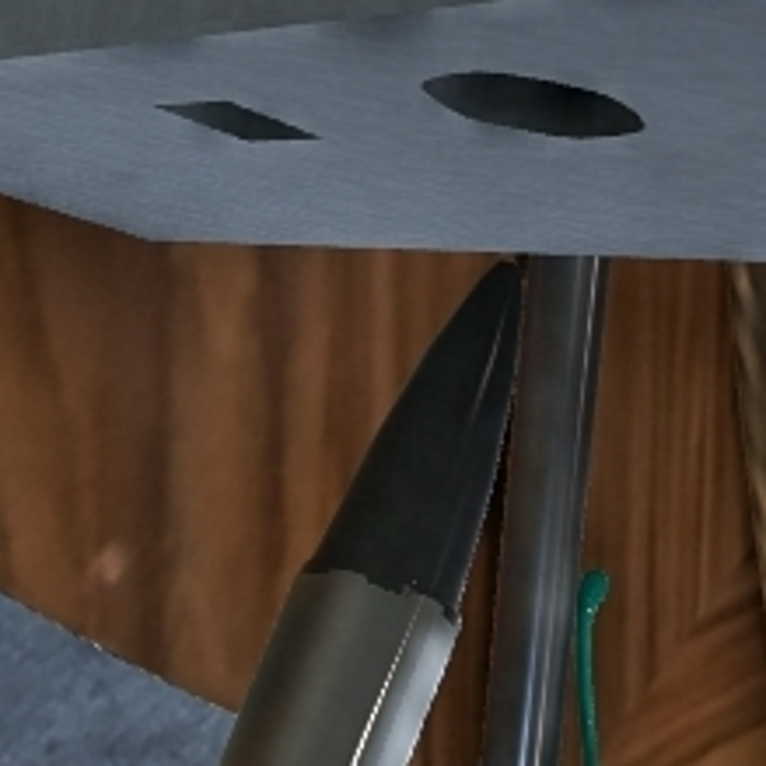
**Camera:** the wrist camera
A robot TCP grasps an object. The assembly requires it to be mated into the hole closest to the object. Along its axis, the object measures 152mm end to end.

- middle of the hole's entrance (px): (532, 106)
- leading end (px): (509, 266)
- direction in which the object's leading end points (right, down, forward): [0.37, -0.92, 0.10]
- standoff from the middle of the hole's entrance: 9 mm
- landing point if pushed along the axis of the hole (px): (546, 98)
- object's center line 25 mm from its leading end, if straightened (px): (406, 730)

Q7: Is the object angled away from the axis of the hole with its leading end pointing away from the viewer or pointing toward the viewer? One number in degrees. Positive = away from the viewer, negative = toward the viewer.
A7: 12

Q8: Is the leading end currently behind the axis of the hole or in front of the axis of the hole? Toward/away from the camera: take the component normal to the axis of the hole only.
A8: in front

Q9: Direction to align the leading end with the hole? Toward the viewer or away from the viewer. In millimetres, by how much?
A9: away, 2 mm

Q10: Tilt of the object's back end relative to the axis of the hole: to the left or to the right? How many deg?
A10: left, 9°

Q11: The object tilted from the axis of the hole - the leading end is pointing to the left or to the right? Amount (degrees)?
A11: right, 9°
